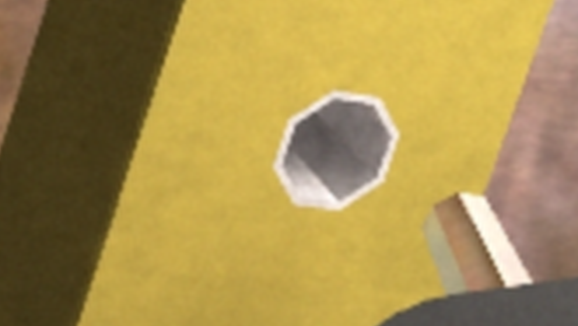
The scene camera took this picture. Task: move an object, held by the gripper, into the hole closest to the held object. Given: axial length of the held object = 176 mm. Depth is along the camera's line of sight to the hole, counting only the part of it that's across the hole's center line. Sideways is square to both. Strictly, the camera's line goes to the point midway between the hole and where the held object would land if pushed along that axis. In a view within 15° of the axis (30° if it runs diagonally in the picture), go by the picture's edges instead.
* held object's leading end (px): [457, 221]
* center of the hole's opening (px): [336, 151]
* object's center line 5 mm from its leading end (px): [475, 261]
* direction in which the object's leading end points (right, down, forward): [-0.33, -0.59, 0.74]
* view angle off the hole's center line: 35.8°

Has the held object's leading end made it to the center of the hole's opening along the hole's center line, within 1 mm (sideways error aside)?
no
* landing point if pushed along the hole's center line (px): [370, 129]

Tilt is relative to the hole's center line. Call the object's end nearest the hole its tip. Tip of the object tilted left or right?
Right
